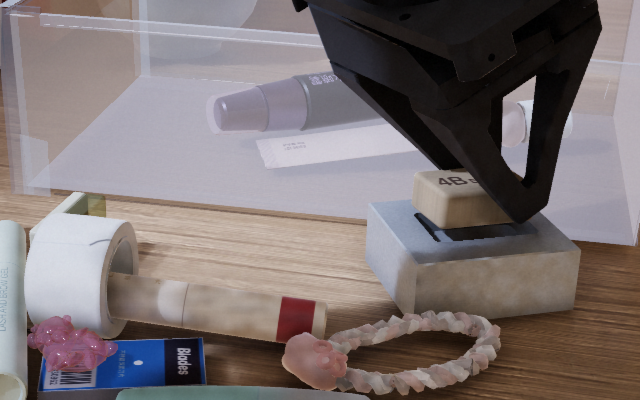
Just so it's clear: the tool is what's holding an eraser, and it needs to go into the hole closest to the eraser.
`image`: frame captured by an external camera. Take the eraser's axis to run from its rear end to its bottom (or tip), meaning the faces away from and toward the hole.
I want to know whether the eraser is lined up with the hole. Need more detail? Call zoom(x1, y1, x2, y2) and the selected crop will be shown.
zoom(360, 100, 590, 330)
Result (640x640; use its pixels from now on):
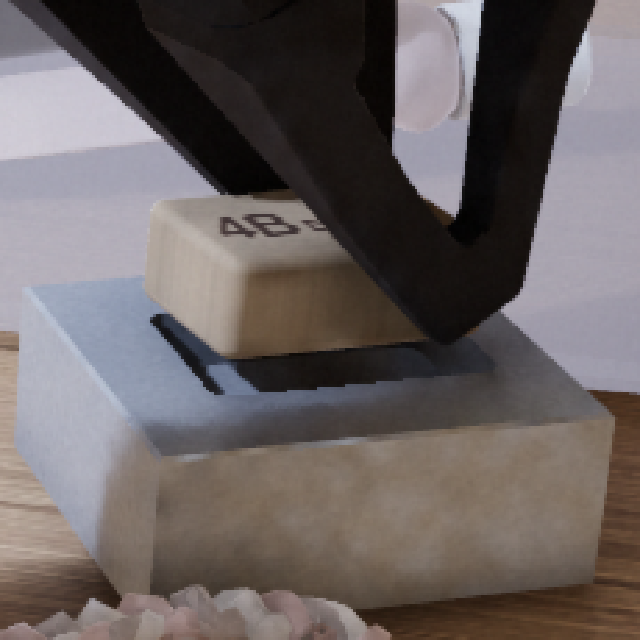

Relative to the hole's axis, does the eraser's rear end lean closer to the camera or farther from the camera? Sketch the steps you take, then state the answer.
If it were straight, the eraser would be seen about 66° from end-on
It's seen about 69° from end-on
Its rear end leans 69 - 66 = 3° farther from the camera, so its bottom points closer to the camera
So: farther

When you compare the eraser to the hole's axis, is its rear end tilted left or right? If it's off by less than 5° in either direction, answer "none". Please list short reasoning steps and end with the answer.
Bottom at (309, 316)
10 mm back along its center line: (317, 245)
If it were straight, that would be at (315, 246)
The difference has a component of 2.2 px right
At about 7.72 px/mm, that's 2.2 / 7.72 = 0.3 mm
Its rear end leans asin(0.3 / 10) = 2° that way, so its bottom points left
So: none

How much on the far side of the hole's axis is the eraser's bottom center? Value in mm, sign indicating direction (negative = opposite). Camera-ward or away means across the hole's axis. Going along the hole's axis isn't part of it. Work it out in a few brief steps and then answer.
Bottom at (309, 316), hole at (321, 342)
Gap along the axis ≈ 2.7 mm
Pushed straight in, it lands at (307, 334)
Its miss has a component of 6.5 px farther from the camera
Scale that way ≈ 3.1 px/mm
Offset = 6.5 / 3.1 = 2.1 mm
So: +2.1

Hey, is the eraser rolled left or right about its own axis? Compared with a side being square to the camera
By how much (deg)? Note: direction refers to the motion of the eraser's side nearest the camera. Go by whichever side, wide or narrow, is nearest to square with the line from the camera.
right, 32°

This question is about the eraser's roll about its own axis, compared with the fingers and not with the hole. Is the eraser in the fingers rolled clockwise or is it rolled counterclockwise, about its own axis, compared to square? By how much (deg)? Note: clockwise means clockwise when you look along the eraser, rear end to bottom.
clockwise, 10°

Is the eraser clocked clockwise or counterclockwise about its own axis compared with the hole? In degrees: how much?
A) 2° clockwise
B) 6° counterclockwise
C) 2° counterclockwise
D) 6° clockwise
B

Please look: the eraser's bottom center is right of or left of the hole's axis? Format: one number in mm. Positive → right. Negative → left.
-1.9

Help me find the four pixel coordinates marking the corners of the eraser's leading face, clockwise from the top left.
(136, 293), (388, 270), (484, 338), (223, 365)

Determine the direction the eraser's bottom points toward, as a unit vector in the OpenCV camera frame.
[-0.07, 0.93, 0.36]

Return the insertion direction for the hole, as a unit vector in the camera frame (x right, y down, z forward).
[-0.03, 0.92, 0.40]
